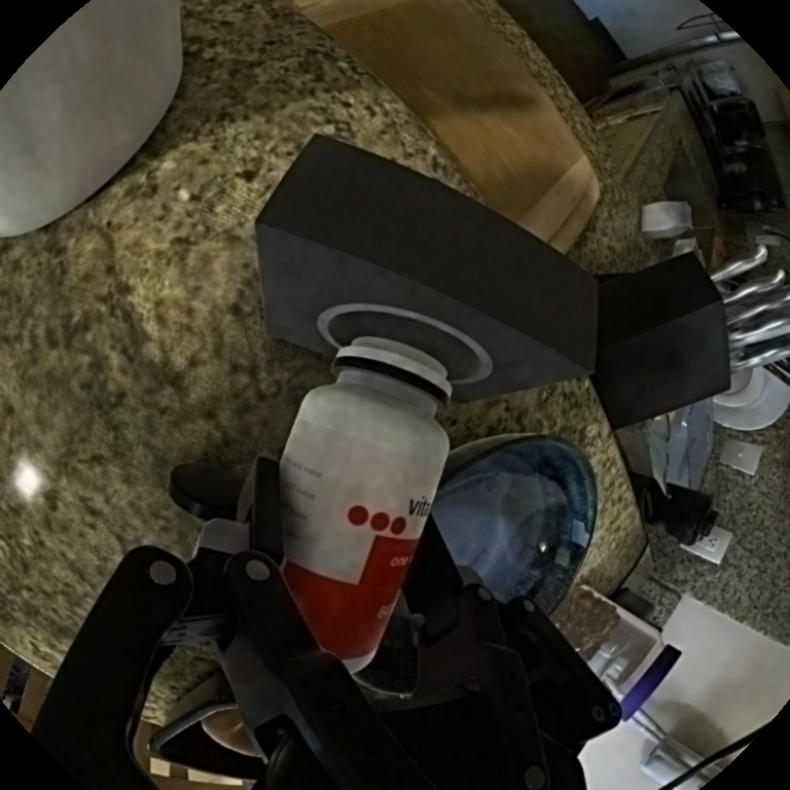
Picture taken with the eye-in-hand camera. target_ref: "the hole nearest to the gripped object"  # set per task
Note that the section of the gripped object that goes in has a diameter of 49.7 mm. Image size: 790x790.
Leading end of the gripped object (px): x=399, y=360
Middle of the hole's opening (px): x=403, y=351
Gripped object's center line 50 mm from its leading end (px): x=349, y=502
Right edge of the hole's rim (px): x=477, y=373
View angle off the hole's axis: 70.1°
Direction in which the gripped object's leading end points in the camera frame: [0.32, -0.93, 0.20]
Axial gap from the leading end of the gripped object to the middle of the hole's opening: 2 mm
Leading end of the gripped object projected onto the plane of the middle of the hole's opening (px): x=400, y=354
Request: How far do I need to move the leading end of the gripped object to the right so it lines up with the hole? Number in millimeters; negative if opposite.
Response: 0
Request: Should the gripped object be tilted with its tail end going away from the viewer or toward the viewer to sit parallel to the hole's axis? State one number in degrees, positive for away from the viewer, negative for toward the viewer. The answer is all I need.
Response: -1.0
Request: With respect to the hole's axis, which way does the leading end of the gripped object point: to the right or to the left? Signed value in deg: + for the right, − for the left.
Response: 3.1
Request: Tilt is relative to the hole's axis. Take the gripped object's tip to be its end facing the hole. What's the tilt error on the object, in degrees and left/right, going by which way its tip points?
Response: 3.1° right
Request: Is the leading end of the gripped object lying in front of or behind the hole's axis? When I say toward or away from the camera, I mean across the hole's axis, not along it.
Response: Behind
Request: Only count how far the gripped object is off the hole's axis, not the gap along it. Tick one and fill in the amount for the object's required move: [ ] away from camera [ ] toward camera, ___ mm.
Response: Toward camera, 4 mm
